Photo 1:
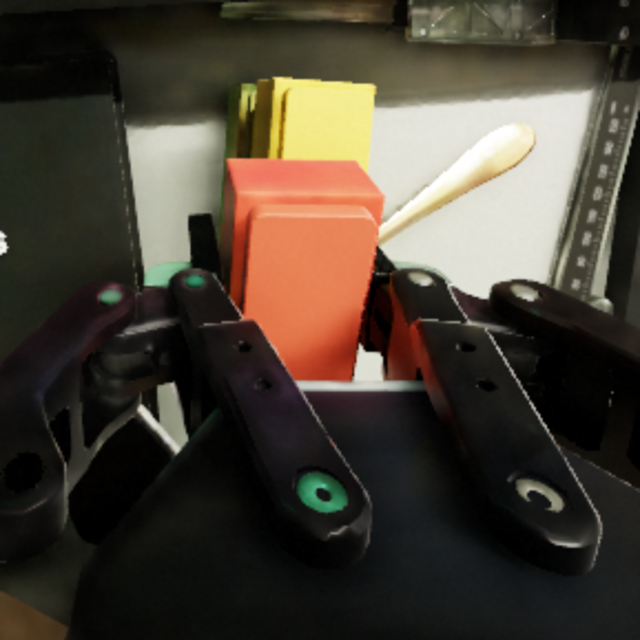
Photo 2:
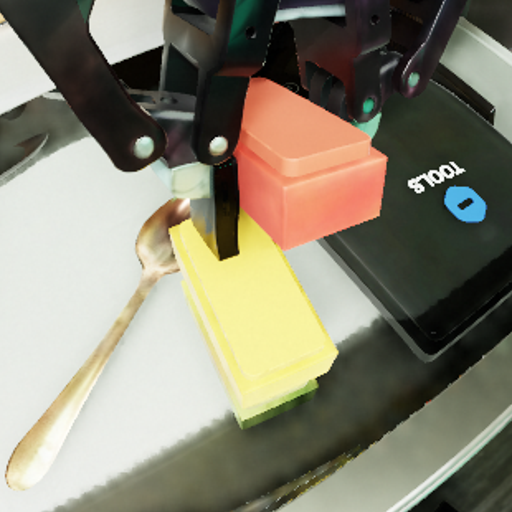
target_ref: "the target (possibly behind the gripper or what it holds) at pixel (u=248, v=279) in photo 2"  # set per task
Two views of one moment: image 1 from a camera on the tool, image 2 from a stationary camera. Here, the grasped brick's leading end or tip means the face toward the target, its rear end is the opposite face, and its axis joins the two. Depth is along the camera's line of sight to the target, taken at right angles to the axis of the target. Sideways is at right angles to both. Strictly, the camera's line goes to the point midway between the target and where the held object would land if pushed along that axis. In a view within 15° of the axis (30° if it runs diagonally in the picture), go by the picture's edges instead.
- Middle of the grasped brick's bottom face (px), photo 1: (280, 267)
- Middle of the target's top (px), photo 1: (323, 186)
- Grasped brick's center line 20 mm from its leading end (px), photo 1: (296, 317)
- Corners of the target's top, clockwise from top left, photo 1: (286, 84), (376, 91), (359, 284), (271, 281)
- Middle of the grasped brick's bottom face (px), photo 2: (273, 180)
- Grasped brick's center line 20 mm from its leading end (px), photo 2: (273, 121)
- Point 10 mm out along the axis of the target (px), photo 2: (248, 263)
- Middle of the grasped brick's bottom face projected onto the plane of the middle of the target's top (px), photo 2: (271, 212)
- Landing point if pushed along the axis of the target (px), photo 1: (261, 250)
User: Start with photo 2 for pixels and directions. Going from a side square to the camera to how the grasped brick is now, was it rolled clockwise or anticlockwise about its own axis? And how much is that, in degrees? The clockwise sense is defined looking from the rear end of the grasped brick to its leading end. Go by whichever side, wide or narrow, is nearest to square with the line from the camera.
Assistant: Anticlockwise, 31°
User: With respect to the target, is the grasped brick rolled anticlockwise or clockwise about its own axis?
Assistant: Anticlockwise
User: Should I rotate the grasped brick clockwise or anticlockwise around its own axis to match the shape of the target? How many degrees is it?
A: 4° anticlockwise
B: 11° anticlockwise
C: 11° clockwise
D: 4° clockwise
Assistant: D
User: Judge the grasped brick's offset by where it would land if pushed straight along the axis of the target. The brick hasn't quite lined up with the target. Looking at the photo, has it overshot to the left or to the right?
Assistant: It has overshot to the right.
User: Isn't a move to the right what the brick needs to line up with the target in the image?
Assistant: No
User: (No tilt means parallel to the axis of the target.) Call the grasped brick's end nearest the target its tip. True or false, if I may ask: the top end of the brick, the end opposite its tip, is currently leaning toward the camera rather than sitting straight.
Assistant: False
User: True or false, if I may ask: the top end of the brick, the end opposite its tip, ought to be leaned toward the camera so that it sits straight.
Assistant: True
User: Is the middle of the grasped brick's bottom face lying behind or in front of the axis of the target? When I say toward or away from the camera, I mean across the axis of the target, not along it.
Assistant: Behind
